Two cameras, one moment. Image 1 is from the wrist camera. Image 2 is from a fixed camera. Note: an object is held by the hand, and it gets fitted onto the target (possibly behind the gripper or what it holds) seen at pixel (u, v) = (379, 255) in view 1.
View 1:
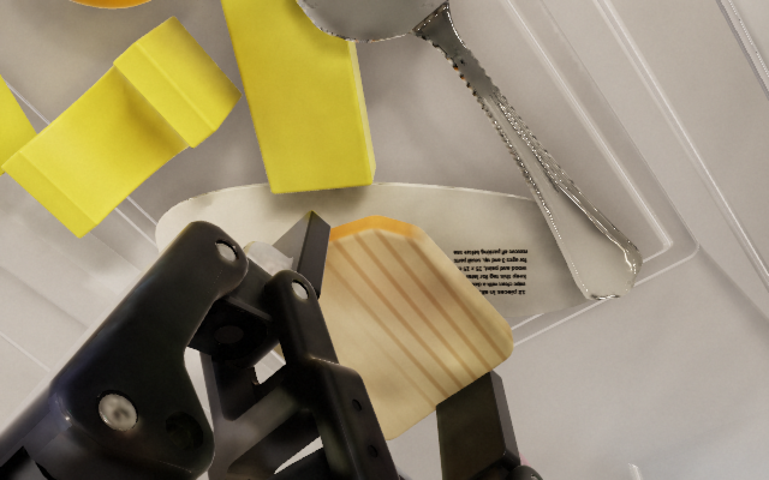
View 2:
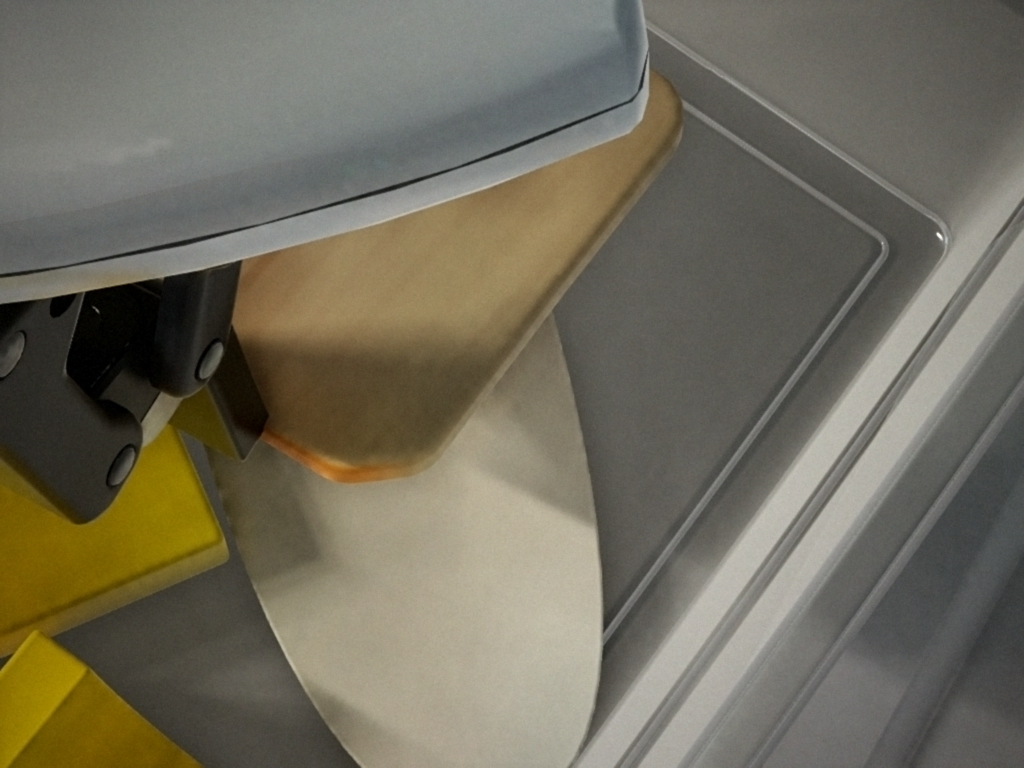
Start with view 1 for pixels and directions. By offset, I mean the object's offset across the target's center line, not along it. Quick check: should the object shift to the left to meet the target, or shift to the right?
It should shift to the left.

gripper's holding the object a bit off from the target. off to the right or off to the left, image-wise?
to the right

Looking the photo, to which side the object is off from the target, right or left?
Right

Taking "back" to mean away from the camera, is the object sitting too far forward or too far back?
too far back

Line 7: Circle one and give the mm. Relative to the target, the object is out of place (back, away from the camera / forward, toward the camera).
Back, away from the camera, 3.2 mm

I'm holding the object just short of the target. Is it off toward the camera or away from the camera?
It's off away from the camera.
